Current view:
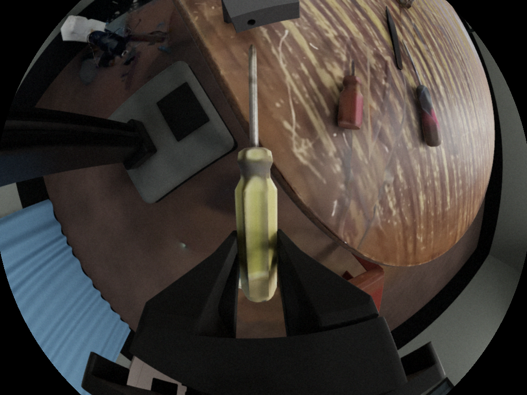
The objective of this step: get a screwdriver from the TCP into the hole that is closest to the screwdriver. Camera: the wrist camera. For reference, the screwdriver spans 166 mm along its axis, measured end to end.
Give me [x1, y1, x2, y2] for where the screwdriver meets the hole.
[200, 0, 300, 100]
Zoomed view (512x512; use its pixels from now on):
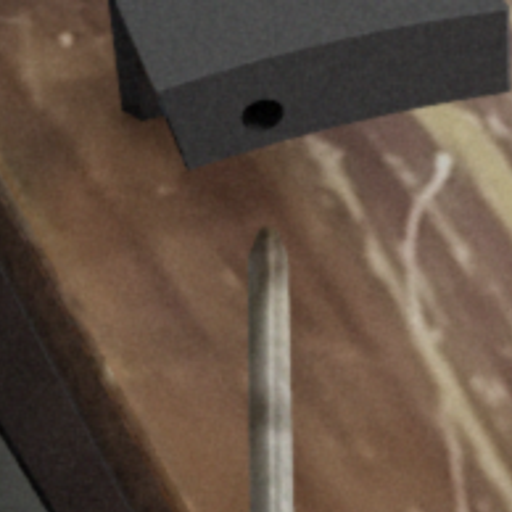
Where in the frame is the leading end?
(267, 228)
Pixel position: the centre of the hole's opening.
(262, 115)
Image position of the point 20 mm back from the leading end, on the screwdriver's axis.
(268, 355)
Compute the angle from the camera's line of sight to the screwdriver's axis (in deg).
52°
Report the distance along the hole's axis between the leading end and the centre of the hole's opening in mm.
20 mm
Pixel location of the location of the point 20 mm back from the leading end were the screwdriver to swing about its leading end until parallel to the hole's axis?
(312, 329)
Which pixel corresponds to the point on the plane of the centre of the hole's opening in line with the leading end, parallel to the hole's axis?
(230, 147)
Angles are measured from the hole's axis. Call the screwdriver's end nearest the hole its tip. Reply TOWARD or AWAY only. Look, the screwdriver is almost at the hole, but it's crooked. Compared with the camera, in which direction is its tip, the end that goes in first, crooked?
TOWARD
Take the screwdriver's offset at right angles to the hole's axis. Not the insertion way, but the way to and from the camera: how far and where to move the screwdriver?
3 mm closer to the camera
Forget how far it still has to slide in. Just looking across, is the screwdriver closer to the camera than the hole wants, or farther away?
farther away
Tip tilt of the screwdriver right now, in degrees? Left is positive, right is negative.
-17°
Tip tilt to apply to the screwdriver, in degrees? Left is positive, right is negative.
+17°
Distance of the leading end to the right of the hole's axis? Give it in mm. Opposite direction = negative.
-6
